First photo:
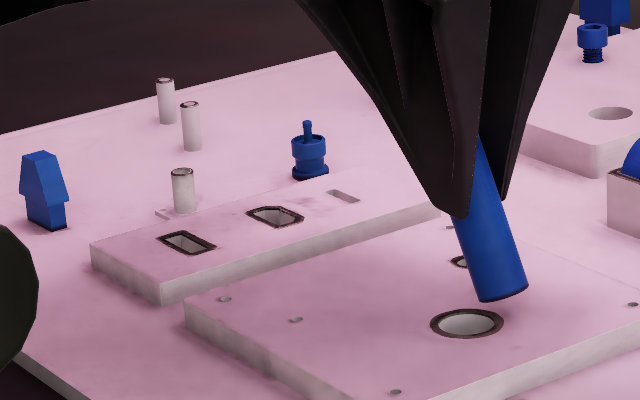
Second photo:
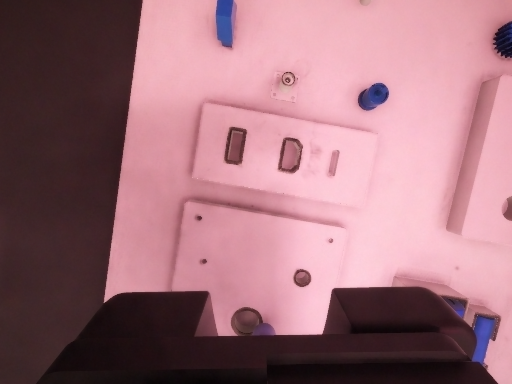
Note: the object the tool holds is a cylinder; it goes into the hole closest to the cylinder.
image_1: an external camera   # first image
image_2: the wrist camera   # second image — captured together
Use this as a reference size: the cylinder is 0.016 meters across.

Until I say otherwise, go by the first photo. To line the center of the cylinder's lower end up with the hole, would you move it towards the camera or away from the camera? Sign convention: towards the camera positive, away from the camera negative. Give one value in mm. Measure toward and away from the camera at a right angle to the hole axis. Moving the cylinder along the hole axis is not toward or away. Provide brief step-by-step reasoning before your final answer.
The first photo: leading end at (504, 294), hole at (466, 323)
The second photo: leading end at (264, 335), hole at (246, 322)
Let g be the gap along the axis, d the offset away from the first photo's camera, and s the offset to the right in the first photo
s ≈ 11.8 mm
In the first photo it looks 8.2 mm out along the axis: 0.91 g + 0.41 d = 8.2
In the second photo it looks 7.6 mm out along the axis: 0.53 g - 0.59 d + 0.61 s = 7.6
Solving: g = 6.6 mm, d = 5.3 mm
So: 5.3

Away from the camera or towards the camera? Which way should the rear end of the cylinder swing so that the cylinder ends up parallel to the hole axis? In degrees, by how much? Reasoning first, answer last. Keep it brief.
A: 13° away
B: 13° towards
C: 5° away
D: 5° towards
If it were straight, the cylinder would be seen about 67° from end-on
It's seen about 80° from end-on
Its rear end leans 80 - 67 = 13° away from the camera, so its leading end points towards the camera
So: B

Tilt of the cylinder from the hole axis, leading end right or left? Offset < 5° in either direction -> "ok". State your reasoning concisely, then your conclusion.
Leading end at (504, 294)
30 mm back along its center line: (472, 200)
If it were straight, that would be at (501, 201)
The difference has a component of 28.2 px left
At about 3.36 px/mm, that's 28.2 / 3.36 = 8.4 mm
Its rear end leans asin(8.4 / 30) = 16° that way, so its leading end points right
So: right

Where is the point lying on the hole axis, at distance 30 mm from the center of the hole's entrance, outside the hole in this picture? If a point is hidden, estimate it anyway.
(462, 230)

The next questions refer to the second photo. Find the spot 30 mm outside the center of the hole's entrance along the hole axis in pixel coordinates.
(245, 353)

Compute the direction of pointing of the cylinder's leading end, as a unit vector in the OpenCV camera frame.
[0.01, 0.27, 0.96]

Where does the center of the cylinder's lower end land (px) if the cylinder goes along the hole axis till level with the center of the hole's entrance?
(263, 329)

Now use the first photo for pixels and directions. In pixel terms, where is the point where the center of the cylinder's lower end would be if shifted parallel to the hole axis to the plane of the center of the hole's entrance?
(505, 314)

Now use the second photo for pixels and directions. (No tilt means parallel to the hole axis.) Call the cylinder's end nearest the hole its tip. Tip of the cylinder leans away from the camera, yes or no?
Yes

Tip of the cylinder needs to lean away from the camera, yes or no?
No
